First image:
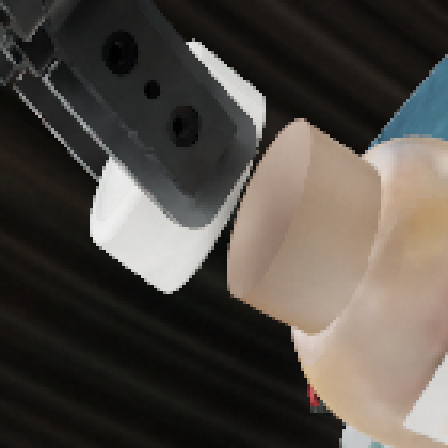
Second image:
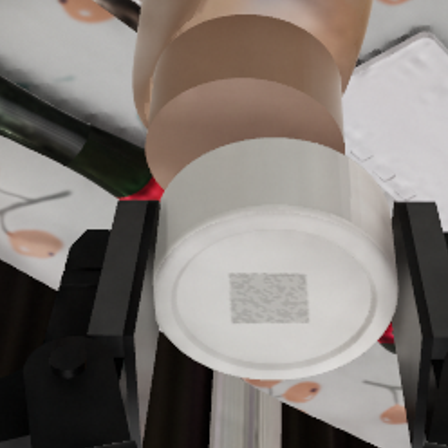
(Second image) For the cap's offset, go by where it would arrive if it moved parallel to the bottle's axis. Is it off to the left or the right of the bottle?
right

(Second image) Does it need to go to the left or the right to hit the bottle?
left

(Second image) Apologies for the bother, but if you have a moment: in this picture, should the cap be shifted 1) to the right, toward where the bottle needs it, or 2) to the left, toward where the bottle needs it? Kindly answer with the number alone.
2

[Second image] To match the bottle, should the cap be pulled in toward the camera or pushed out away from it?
Pulled in

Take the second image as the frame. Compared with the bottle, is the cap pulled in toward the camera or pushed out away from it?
Pushed out

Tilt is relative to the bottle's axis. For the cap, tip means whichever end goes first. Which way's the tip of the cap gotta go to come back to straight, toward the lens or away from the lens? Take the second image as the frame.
Toward
